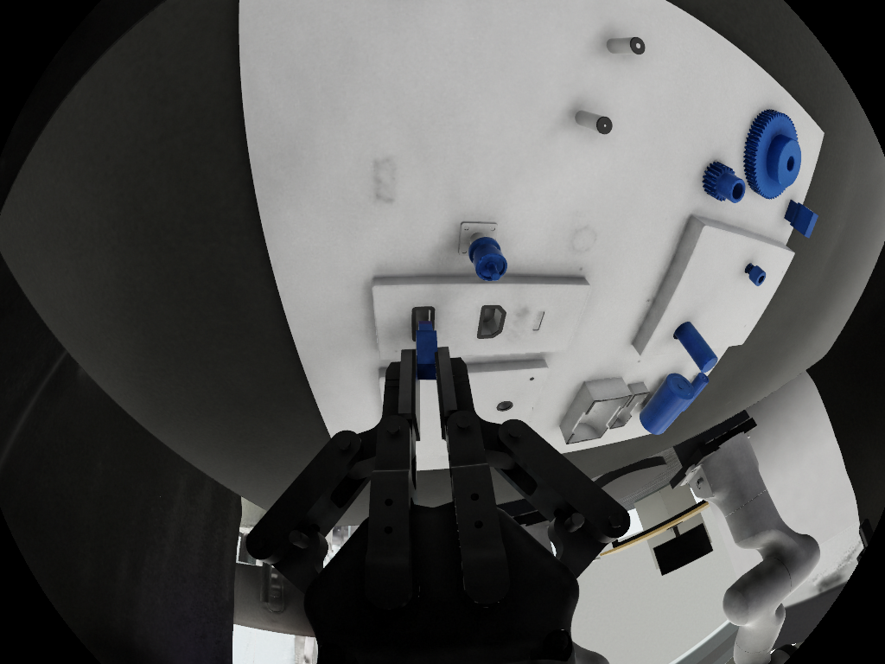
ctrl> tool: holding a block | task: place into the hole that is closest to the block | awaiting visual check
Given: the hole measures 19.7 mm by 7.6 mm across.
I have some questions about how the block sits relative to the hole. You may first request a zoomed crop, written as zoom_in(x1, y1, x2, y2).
zoom_in(370, 280, 490, 400)
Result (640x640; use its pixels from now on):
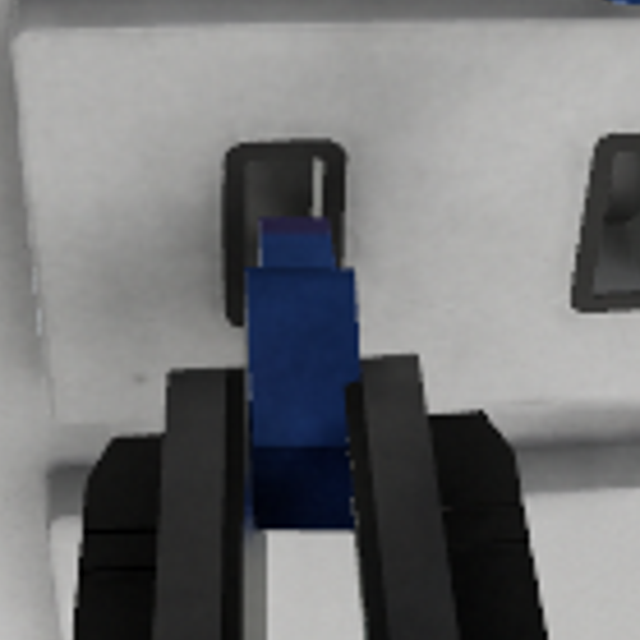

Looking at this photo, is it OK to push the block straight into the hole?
Not yet. Tilt the block's rear end 5.8° away from the camera, pivoting on its leading end. Then push it straight in.

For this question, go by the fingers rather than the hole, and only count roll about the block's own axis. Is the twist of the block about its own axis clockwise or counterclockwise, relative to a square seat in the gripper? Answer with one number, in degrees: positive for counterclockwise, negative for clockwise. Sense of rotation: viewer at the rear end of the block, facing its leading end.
-5.7

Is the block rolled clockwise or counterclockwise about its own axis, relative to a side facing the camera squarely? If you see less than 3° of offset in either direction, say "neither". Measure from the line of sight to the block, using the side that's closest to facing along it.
Clockwise
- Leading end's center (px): (291, 295)
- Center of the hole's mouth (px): (283, 238)
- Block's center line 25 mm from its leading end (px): (304, 473)
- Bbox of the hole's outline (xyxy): [244, 158, 325, 312]
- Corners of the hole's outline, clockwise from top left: (244, 160), (325, 158), (319, 310), (245, 312)
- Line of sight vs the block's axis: 36.7°
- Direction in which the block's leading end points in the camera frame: [-0.09, -0.59, 0.80]
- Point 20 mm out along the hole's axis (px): (299, 382)

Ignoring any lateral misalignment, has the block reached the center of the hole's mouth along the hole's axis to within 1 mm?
No
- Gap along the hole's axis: 8.4 mm
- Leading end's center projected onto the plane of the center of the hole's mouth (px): (285, 237)
